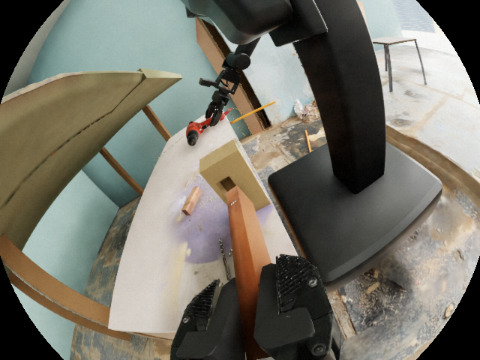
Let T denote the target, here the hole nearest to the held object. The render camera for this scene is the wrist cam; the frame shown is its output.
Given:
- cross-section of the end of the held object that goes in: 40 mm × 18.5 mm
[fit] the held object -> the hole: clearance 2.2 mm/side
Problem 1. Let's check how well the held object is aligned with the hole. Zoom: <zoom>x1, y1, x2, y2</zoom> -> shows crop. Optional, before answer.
<zoom>160, 140, 350, 330</zoom>
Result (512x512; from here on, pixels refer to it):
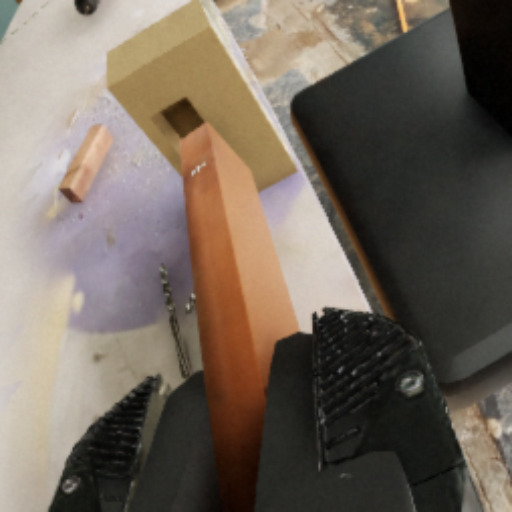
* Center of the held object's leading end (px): (216, 157)
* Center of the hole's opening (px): (188, 134)
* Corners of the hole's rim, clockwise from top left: (149, 117), (186, 96), (225, 150), (191, 169)
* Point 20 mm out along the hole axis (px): (194, 157)
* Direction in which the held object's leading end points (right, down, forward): [-0.11, -0.45, 0.89]
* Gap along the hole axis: 2.1 cm
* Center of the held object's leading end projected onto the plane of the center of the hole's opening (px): (208, 133)
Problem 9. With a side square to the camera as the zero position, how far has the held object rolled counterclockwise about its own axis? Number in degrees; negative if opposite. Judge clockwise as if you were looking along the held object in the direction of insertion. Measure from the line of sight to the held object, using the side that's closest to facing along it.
26
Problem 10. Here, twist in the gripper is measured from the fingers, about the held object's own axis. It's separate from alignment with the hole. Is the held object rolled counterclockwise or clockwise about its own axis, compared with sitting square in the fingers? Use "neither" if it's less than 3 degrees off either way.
Counterclockwise
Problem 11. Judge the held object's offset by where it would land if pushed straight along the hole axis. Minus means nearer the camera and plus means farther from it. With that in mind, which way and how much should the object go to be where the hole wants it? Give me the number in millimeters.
-3 mm
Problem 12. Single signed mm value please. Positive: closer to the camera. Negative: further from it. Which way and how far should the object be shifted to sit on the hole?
3
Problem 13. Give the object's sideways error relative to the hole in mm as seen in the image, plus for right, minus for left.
+11 mm
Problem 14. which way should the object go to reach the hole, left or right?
left
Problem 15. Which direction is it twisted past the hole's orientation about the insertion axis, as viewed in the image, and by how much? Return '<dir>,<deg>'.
counterclockwise,7
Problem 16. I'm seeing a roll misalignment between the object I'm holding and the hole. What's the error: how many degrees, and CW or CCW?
7° CCW
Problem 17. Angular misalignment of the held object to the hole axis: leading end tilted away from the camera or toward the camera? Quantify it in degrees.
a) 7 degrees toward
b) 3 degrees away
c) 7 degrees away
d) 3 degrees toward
c
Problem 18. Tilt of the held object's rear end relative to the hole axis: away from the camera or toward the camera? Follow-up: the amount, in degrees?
Toward, 7 degrees
